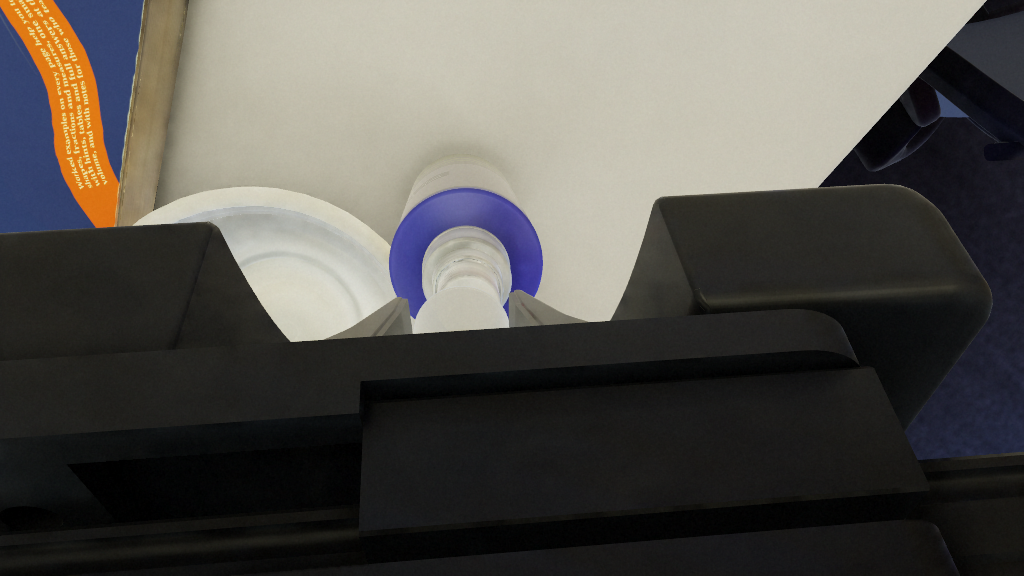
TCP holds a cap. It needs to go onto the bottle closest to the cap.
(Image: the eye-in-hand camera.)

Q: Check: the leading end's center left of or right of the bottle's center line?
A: Left
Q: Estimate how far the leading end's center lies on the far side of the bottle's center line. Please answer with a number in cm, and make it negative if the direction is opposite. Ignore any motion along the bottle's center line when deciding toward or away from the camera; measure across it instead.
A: -0.2
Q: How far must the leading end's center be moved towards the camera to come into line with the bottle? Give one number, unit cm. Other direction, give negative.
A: -0.2
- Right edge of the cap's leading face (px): (510, 328)
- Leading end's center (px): (462, 332)
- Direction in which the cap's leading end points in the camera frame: [-0.07, -0.24, 0.97]
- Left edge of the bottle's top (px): (435, 309)
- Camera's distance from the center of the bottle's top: 20.9 cm
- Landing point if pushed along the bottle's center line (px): (460, 301)
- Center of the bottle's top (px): (468, 307)
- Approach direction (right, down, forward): [-0.08, -0.25, 0.97]
